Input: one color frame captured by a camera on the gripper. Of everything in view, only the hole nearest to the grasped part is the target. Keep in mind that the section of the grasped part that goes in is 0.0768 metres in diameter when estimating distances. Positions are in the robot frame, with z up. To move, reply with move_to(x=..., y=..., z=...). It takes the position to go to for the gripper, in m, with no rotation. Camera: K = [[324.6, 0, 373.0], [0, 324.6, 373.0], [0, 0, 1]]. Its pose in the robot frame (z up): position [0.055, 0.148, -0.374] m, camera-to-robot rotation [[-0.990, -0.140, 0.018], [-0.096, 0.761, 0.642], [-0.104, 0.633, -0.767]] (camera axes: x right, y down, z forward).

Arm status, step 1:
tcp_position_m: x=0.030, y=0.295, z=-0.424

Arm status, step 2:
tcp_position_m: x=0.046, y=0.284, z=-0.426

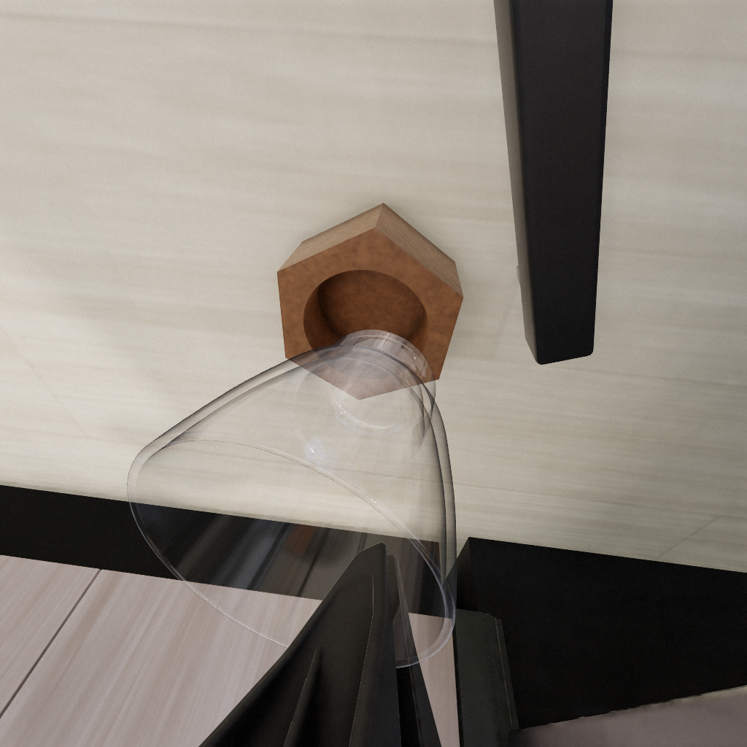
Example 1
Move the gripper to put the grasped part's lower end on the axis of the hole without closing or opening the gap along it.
move_to(x=0.058, y=0.279, z=-0.426)
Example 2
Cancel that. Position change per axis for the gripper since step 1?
x=0.016, y=-0.011, z=-0.002
